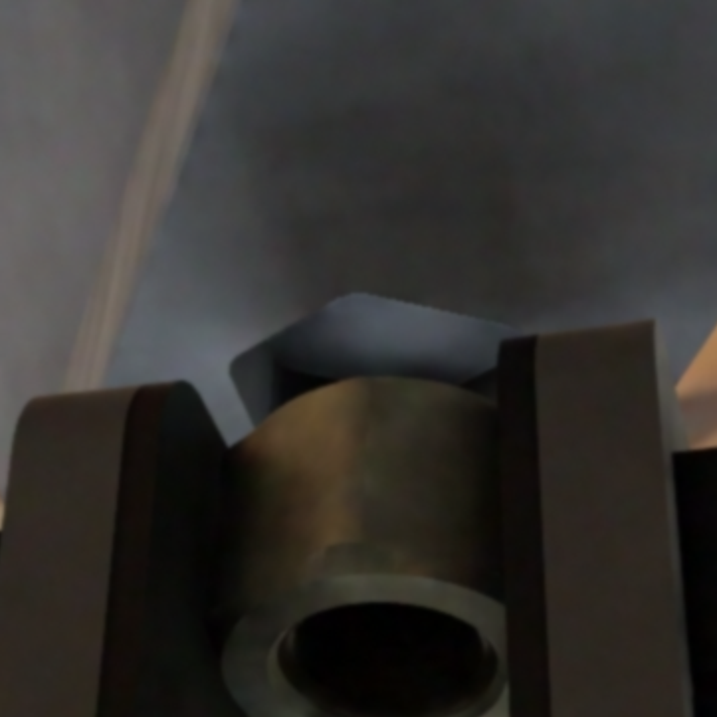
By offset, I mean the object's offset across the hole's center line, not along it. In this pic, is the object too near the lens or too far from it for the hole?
Too near

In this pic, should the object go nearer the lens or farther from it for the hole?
Farther

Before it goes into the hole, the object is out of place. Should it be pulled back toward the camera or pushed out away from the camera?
Pushed out

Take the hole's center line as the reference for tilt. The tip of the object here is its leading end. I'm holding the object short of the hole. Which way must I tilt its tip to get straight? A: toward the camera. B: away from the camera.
A
